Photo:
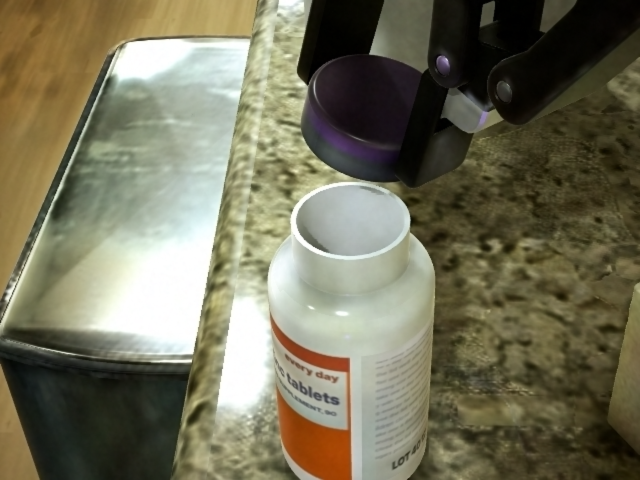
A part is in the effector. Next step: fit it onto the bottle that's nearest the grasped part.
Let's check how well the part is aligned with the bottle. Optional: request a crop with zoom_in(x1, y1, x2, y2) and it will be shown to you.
zoom_in(230, 10, 490, 270)
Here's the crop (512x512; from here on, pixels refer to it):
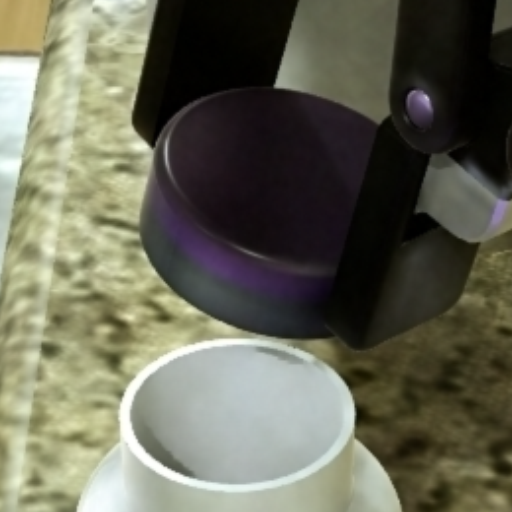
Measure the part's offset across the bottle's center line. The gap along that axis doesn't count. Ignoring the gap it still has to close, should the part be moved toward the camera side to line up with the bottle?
Yes
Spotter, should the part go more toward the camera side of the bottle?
Yes
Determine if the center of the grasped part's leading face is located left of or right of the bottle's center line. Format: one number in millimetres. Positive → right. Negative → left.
+5.5
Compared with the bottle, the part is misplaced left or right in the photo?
Right
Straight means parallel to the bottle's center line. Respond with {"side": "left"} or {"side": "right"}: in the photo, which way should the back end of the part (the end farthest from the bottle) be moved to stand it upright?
{"side": "left"}
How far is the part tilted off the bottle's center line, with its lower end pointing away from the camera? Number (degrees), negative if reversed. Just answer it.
+5
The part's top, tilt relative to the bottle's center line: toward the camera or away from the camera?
Toward
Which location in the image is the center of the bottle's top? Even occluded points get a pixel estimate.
(236, 411)
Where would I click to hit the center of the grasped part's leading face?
(274, 245)
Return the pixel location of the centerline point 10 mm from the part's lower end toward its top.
(289, 191)
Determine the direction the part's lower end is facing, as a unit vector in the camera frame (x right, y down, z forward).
[-0.18, 0.68, 0.72]
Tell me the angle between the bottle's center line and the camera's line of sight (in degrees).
50°
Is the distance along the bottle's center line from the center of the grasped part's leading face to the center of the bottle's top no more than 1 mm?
No
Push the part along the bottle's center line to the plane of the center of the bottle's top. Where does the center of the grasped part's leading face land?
(274, 352)
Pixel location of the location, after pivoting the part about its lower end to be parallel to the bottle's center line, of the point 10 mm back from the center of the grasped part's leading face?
(274, 186)
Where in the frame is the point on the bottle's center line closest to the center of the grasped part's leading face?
(235, 303)
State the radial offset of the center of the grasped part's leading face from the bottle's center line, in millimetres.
14.6 mm
